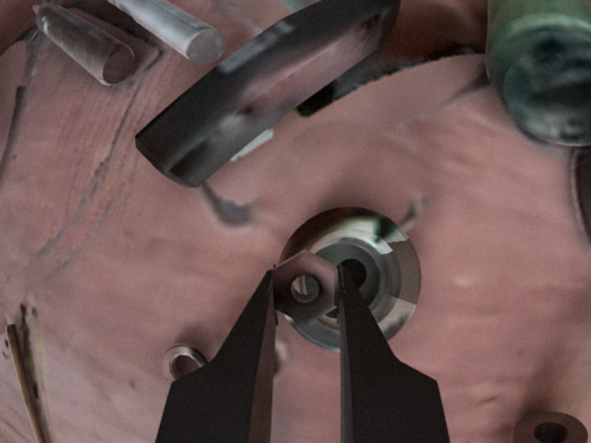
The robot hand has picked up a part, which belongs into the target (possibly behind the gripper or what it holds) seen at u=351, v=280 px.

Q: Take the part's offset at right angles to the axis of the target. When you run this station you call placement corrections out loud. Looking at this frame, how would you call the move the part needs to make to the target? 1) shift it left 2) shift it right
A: 2

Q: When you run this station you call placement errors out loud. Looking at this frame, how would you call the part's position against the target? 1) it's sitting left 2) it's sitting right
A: 1

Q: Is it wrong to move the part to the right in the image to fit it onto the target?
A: No

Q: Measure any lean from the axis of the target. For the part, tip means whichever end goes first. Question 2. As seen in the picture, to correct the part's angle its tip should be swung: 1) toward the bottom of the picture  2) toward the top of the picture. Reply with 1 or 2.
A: 1

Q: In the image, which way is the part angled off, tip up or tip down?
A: Tip up

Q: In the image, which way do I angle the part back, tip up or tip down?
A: Tip down
